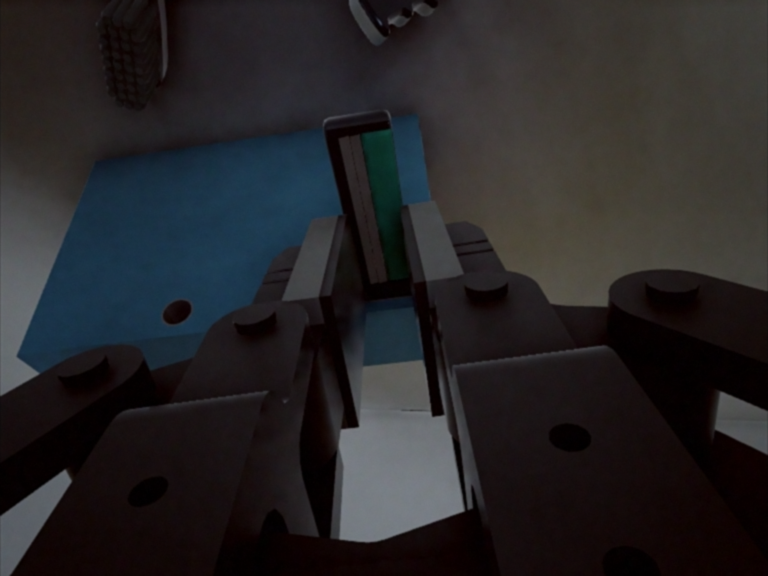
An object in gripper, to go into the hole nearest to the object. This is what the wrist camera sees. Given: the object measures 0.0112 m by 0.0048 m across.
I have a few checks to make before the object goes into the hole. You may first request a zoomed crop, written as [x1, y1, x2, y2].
[260, 110, 470, 320]
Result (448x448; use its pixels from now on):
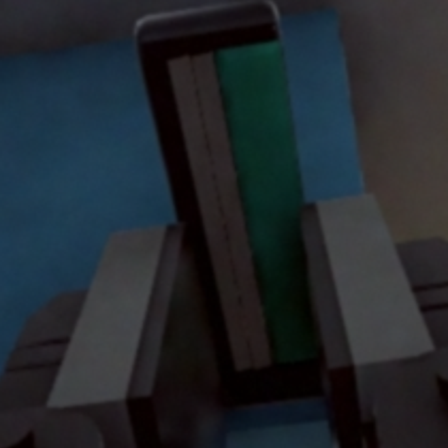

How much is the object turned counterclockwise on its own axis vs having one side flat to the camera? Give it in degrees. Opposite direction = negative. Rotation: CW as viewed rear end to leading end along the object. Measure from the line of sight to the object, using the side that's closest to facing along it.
-4

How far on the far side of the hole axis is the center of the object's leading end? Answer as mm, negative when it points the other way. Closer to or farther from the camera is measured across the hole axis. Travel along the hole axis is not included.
0.3

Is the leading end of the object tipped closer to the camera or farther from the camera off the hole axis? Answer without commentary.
Closer

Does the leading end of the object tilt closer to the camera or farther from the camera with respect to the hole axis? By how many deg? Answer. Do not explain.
Closer, 8°

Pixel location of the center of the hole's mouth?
(271, 375)

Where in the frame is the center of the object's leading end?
(271, 367)

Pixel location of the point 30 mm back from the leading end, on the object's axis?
(222, 112)

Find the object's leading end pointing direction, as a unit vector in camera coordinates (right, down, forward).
[0.14, 0.69, 0.71]

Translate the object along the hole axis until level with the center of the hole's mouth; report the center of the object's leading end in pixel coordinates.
(272, 372)
